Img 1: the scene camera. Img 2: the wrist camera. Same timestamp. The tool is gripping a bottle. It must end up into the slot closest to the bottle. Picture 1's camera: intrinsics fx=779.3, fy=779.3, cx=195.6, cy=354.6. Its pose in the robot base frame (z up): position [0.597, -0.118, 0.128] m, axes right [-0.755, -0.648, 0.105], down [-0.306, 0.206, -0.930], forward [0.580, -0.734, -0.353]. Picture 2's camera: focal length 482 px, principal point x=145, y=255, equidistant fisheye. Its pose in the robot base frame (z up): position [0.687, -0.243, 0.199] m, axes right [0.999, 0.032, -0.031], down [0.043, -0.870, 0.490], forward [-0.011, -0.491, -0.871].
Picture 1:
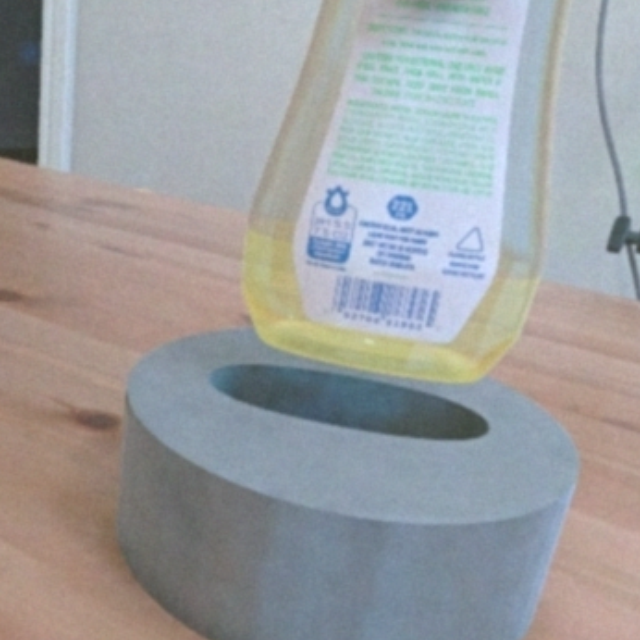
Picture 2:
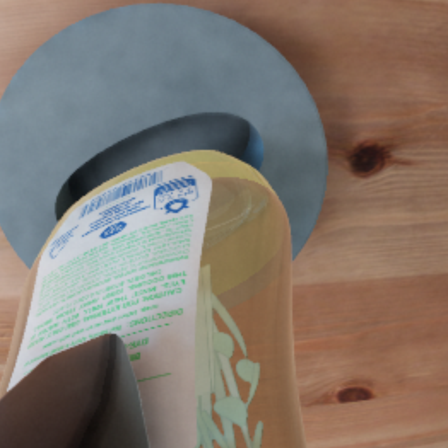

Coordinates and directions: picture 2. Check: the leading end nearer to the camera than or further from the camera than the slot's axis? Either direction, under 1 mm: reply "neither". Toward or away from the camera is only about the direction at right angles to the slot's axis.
Further
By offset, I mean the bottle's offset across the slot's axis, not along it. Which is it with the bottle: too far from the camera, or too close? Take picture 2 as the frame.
Too far from the camera, 7 mm.
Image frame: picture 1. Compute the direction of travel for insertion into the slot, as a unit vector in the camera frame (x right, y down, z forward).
[-0.11, 0.93, 0.35]
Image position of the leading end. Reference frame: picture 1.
x=367, y=349
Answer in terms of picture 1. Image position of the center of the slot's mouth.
x=345, y=399
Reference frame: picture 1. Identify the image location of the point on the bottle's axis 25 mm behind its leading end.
x=386, y=262
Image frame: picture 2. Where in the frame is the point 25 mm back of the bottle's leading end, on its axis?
x=151, y=255
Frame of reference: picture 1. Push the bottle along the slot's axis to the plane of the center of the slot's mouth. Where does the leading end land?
x=358, y=394
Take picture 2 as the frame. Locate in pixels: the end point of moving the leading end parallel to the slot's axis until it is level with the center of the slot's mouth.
x=154, y=200
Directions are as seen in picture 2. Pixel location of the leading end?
x=153, y=216
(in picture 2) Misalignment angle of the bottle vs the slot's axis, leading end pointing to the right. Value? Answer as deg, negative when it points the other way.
1
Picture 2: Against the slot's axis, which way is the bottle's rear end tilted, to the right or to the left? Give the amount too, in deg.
1° left
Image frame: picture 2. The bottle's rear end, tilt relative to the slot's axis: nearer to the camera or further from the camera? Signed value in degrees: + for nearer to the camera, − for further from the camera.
-1
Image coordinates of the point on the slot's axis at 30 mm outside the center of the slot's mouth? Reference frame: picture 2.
x=155, y=219
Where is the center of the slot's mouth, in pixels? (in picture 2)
x=156, y=183
